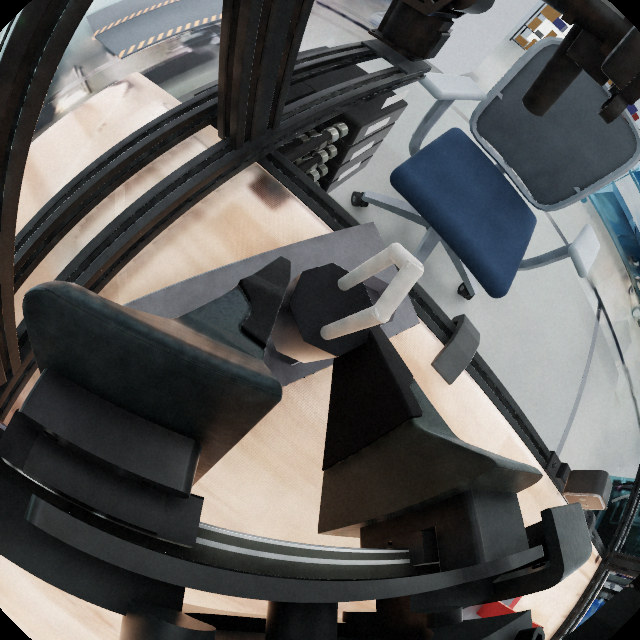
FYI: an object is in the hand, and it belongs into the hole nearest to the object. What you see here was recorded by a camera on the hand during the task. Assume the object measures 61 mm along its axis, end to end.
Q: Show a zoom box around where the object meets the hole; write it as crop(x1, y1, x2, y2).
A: crop(210, 170, 470, 430)
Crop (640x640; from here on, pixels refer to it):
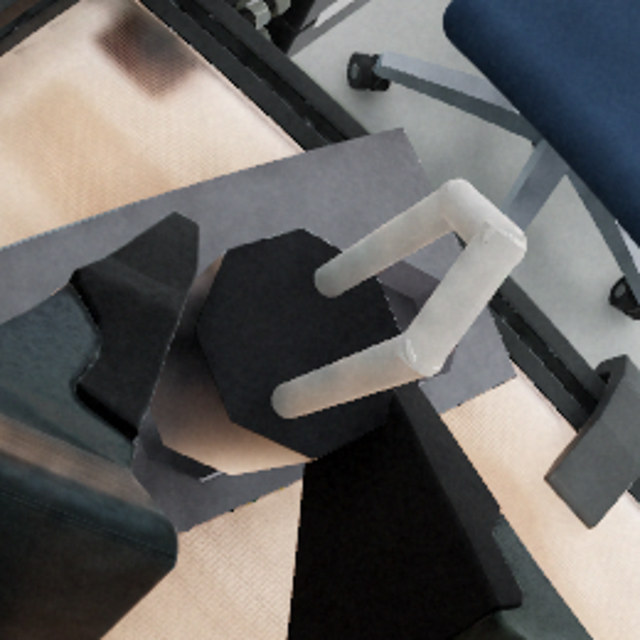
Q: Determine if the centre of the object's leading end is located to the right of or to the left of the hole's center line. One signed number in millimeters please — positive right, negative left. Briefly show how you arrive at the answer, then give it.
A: Leading end at [227, 379], hole at [201, 405]
Gap along the axis ≈ 33.1 mm
Pushed straight in, it lands at [191, 408]
Its miss has a component of 9.9 px left
Scale that way ≈ 5.14 px/mm
Offset = 9.9 / 5.14 = 1.9 mm
=> -1.9
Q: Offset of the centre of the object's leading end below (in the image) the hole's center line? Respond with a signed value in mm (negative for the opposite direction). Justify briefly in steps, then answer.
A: Leading end at [227, 379], hole at [201, 405]
Gap along the axis ≈ 33.1 mm
Pushed straight in, it lands at [191, 408]
Its miss has a component of 3.5 px toward the bottom of the picture
Scale that way ≈ 5.17 px/mm
Offset = 3.5 / 5.17 = 0.7 mm
=> 0.7
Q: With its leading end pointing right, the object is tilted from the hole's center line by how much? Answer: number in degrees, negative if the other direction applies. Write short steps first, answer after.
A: Leading end at [227, 379]
50 mm back along its center line: [433, 276]
If it were straight, that would be at [354, 279]
The difference has a component of 83.5 px right
At about 10.56 px/mm, that's 83.5 / 10.56 = 7.9 mm
Its back end leans asin(7.9 / 50) = 9° that way, so its leading end points left
=> -9
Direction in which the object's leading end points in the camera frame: [-0.42, 0.20, 0.89]
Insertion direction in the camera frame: [-0.27, 0.18, 0.95]
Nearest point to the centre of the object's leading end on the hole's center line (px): [240, 375]
